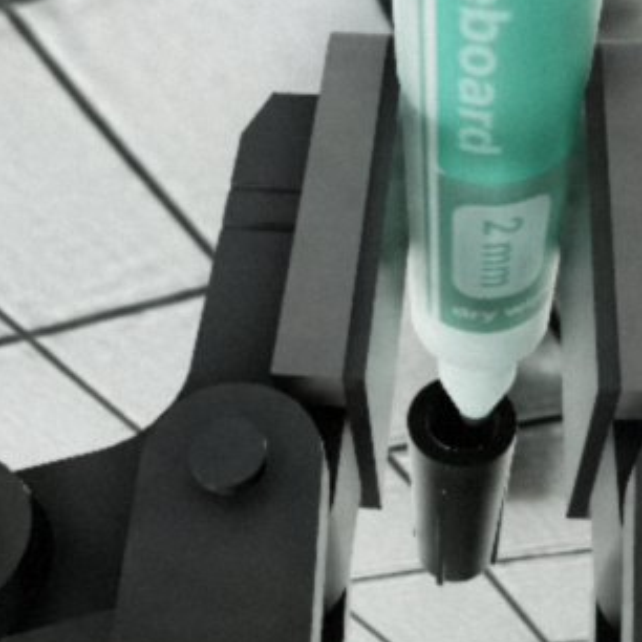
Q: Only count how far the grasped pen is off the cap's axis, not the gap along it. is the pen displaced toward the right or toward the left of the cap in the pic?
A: toward the right

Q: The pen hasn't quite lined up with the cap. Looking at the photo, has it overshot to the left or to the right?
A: It has overshot to the right.

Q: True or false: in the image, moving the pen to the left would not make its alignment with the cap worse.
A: True

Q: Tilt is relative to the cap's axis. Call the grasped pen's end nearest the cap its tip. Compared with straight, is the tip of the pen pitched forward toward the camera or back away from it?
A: The tip is pitched back away from the camera.
